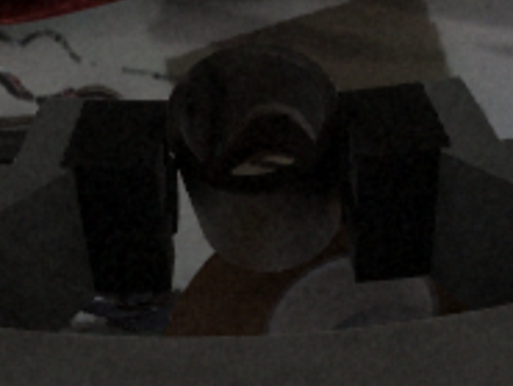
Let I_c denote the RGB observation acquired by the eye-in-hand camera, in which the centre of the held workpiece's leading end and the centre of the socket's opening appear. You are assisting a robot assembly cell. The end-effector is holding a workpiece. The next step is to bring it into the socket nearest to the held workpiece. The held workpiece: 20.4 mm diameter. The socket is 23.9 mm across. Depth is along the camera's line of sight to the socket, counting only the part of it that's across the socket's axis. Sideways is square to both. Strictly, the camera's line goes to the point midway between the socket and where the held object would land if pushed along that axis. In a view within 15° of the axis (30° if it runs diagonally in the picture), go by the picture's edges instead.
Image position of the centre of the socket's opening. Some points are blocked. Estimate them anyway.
(348, 321)
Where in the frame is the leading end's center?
(270, 208)
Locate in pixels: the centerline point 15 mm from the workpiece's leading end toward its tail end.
(261, 158)
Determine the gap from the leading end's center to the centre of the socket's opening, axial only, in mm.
15.2
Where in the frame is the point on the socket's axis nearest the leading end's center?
(312, 268)
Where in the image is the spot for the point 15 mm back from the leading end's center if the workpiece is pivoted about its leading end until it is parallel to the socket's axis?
(228, 140)
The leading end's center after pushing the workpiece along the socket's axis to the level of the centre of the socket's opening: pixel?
(307, 263)
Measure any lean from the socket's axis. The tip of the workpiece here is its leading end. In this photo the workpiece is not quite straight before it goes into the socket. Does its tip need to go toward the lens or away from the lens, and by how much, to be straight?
Toward the lens, 20°
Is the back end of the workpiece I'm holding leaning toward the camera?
Yes.
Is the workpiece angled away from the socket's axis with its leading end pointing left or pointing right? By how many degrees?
9° left
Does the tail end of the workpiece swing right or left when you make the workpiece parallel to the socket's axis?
Left
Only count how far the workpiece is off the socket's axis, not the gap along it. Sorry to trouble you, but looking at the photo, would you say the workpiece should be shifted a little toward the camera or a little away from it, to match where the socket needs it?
toward
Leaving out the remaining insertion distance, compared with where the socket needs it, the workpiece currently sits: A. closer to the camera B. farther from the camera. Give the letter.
B
